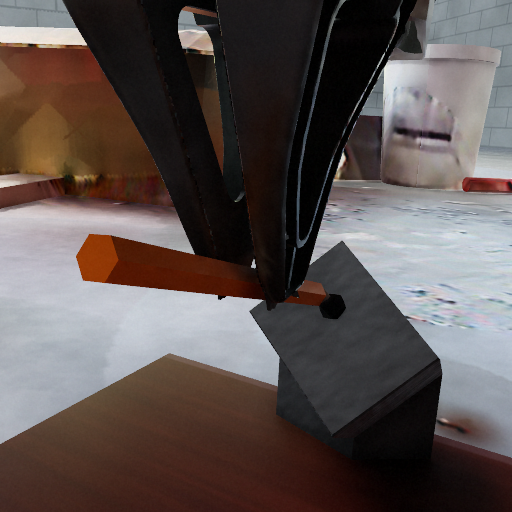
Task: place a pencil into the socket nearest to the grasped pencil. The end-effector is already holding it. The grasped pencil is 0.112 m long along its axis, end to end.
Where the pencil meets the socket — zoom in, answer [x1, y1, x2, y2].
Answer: [280, 250, 380, 350]
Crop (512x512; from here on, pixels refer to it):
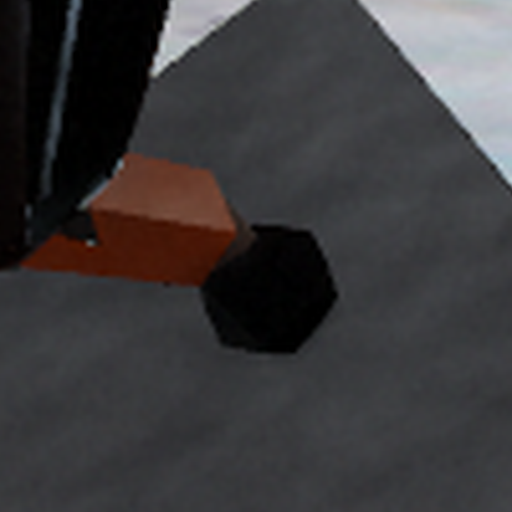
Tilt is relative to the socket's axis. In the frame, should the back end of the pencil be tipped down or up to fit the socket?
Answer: up
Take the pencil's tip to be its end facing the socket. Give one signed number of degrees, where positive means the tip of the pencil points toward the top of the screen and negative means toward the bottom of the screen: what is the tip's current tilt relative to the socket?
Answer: 11
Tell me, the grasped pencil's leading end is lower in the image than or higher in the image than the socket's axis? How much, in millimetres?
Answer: 0.5 mm lower
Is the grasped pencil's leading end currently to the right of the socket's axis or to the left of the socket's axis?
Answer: Right
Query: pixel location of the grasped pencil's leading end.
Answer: [259, 239]
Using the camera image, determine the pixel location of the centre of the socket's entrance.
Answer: [266, 288]
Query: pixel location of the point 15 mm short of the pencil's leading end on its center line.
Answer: [185, 227]
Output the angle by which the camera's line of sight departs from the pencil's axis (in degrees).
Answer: 17
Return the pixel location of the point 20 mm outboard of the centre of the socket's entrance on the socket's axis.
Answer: [202, 217]
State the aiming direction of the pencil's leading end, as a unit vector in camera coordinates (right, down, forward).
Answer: [0.42, 0.12, 0.90]
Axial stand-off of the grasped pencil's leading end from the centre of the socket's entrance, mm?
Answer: 15.1 mm
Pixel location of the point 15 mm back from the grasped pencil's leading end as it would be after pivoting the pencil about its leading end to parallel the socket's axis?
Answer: [208, 179]
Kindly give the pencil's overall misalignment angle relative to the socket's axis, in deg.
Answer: 12
